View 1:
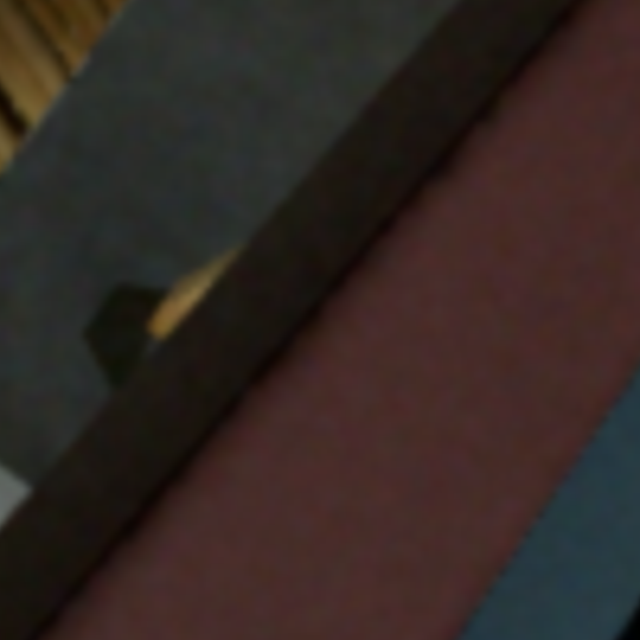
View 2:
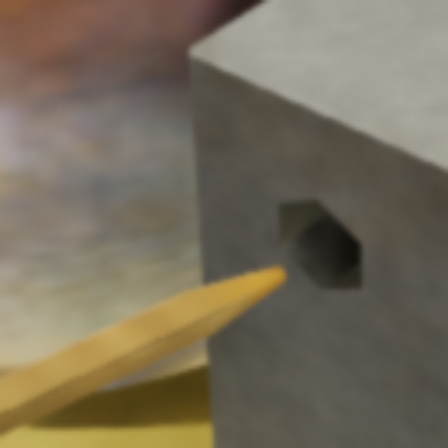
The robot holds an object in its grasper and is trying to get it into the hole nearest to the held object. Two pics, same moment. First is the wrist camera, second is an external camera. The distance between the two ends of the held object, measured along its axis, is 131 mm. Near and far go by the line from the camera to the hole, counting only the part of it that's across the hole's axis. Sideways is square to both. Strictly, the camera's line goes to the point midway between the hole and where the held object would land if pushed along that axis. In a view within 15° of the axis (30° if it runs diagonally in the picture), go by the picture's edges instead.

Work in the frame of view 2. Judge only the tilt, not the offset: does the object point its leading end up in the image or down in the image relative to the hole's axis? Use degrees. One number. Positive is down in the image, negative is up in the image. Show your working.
Leading end at [279, 274]
20 mm back along its center line: [92, 362]
If it were straight, that would be at [103, 395]
The difference has a component of 33.1 px up in the image
At about 13.1 px/mm, that's 33.1 / 13.1 = 2.5 mm
Its back end leans asin(2.5 / 20) = 7° that way, so its leading end points down in the image
Answer: 7

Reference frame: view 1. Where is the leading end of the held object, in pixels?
[159, 326]

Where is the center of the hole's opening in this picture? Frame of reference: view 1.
[150, 344]

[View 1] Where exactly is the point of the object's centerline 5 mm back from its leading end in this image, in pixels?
[176, 318]

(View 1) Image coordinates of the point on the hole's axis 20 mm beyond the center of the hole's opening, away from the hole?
[227, 269]

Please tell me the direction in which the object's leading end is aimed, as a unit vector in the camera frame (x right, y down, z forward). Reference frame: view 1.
[-0.27, 0.13, 0.95]

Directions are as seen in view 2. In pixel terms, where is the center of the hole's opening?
[319, 245]

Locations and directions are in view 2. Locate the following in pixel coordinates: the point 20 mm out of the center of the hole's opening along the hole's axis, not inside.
[147, 363]

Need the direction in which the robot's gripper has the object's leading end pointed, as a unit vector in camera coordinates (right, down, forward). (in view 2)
[0.83, -0.32, 0.45]

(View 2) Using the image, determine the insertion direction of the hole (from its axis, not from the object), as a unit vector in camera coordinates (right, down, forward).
[0.78, -0.45, 0.43]

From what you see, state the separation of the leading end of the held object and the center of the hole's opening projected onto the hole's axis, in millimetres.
5.4

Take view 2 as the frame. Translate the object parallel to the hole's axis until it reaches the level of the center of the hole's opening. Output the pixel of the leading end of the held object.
[324, 243]

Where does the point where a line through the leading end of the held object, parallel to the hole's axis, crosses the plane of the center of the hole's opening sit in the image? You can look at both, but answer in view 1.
[140, 345]
